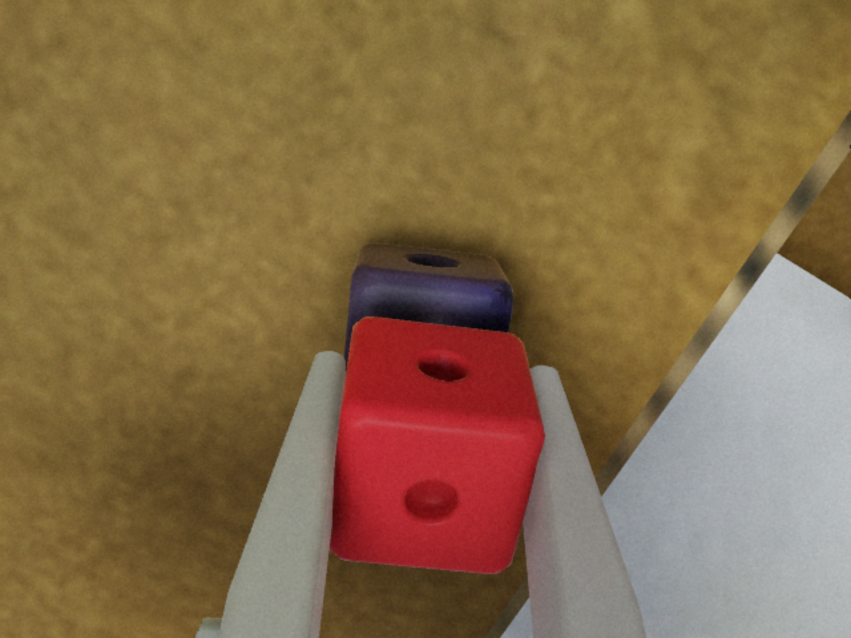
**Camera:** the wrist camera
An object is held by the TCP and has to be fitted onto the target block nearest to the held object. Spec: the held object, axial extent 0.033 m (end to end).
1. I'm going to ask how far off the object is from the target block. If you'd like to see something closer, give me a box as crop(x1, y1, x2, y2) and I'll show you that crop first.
crop(210, 150, 630, 570)
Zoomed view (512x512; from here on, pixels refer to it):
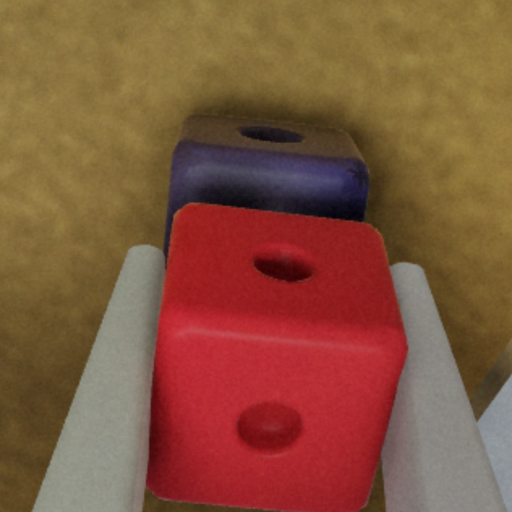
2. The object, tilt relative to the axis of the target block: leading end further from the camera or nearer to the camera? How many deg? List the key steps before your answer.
Leading end at (266, 292)
30 mm back along its center line: (269, 413)
If it were straight, that would be at (271, 372)
The difference has a component of 42.7 px further from the camera
At about 6.59 px/mm, that's 42.7 / 6.59 = 6.5 mm
Its rear end leans asin(6.5 / 30) = 13° that way, so its leading end points nearer to the camera
Answer: nearer, 13°
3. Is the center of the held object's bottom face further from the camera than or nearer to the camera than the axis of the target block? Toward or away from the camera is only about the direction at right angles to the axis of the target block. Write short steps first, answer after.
Leading end at (266, 292), target block at (262, 252)
Gap along the axis ≈ 6.4 mm
Pushed straight on, it lands at (265, 279)
Its miss has a component of 27.4 px further from the camera
Scale that way ≈ 5.48 px/mm
Offset = 27.4 / 5.48 = 5.0 mm
Answer: further
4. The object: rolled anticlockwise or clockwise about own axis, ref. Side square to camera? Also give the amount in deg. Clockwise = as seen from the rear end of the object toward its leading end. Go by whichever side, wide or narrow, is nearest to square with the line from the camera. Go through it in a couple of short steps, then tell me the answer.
Across its leading end, its midline runs from (168, 282) to (361, 303)
Square to the camera, that would run from (168, 295) to (363, 290)
So it's rolled about 10° clockwise
Answer: clockwise, 10°
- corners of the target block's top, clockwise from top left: (175, 148), (370, 169), (343, 349), (158, 331)
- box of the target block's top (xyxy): [158, 148, 370, 349]
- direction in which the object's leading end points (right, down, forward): [-0.01, -0.48, 0.88]
